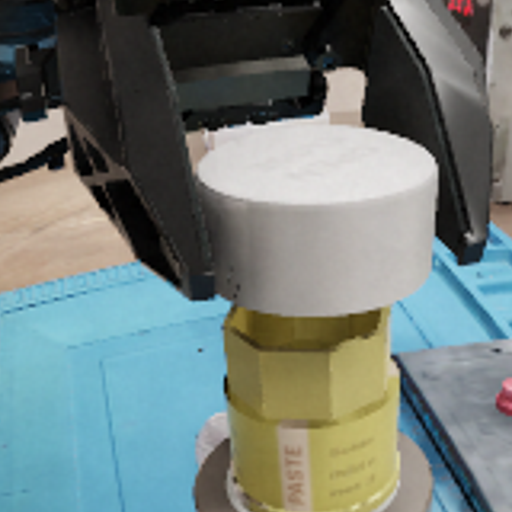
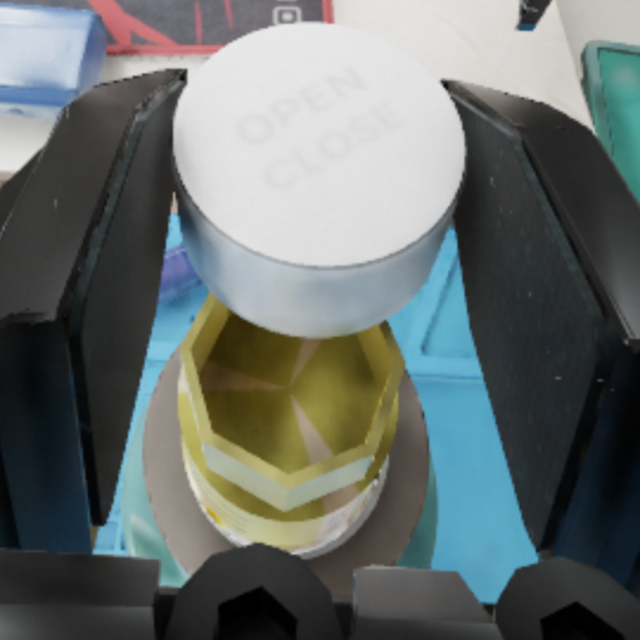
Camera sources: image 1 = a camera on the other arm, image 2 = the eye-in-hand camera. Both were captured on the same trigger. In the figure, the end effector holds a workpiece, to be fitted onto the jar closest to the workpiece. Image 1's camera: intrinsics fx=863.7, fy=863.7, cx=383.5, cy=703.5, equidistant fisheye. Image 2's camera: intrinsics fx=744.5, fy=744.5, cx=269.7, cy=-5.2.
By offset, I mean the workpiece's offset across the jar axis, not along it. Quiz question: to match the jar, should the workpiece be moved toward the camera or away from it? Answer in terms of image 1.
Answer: Away from it
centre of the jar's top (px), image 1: [308, 311]
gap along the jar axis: 16.2 mm

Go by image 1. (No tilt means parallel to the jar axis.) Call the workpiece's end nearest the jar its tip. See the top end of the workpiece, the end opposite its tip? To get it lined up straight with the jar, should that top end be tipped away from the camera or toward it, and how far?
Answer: Away from the camera, 2 degrees.
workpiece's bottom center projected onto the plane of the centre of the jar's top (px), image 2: [303, 257]
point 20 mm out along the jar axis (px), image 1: [304, 207]
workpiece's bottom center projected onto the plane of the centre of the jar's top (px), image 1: [320, 349]

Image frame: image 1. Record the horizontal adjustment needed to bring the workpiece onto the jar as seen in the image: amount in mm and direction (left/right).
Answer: 1.8 mm left

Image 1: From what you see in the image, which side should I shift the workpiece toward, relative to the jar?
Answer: The left
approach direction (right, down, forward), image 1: [-0.02, 0.58, 0.81]
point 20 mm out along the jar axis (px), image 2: [299, 295]
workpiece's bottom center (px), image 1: [317, 261]
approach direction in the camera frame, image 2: [-0.02, 0.69, 0.72]
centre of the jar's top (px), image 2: [292, 355]
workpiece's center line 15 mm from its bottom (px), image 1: [316, 172]
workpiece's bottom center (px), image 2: [310, 203]
